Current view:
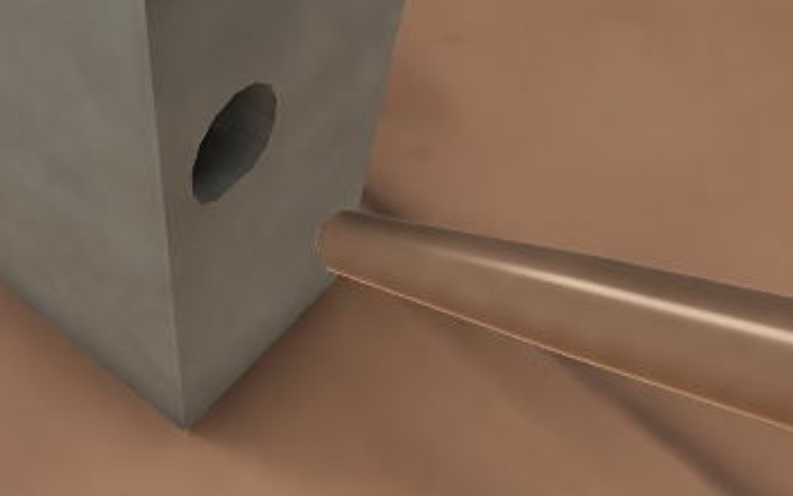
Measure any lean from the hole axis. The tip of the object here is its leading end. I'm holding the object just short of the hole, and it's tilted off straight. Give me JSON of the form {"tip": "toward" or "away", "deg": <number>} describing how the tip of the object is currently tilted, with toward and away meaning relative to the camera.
{"tip": "away", "deg": 13}
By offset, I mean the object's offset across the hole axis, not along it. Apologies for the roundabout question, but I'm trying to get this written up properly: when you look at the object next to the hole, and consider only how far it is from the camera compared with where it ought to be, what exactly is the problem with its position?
It's too far from the camera
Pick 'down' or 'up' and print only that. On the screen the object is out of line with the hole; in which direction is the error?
down
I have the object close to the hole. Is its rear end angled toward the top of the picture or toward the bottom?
Top
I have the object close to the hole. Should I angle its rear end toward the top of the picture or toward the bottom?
Bottom
